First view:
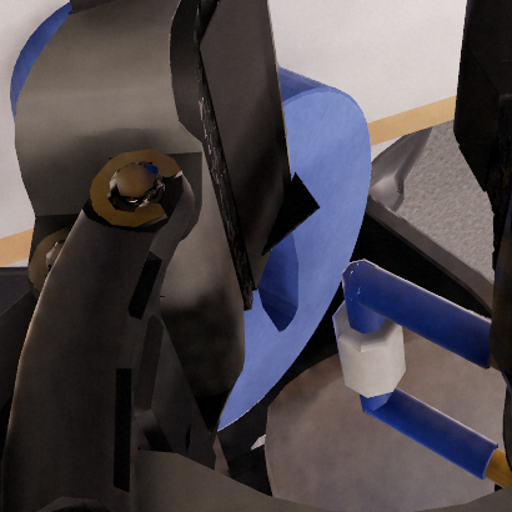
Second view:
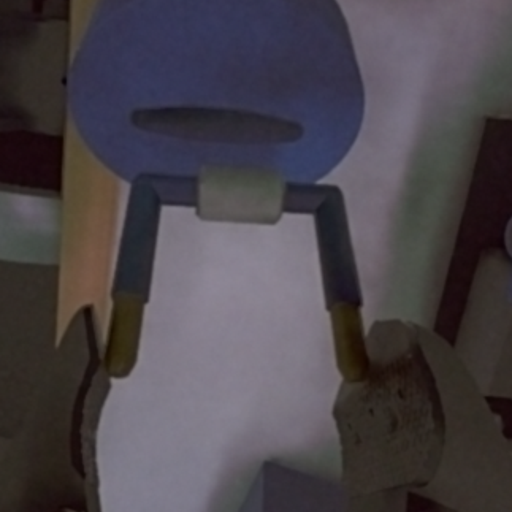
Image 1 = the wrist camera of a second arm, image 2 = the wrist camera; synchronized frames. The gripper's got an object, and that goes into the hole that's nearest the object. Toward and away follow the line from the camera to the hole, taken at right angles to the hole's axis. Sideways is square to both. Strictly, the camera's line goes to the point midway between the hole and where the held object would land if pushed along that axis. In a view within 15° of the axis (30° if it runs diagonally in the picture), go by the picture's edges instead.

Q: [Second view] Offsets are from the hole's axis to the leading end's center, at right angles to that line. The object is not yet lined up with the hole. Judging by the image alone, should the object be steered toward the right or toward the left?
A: Toward the left
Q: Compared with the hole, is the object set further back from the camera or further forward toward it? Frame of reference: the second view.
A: Further forward
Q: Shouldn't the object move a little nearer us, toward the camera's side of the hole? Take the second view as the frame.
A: No
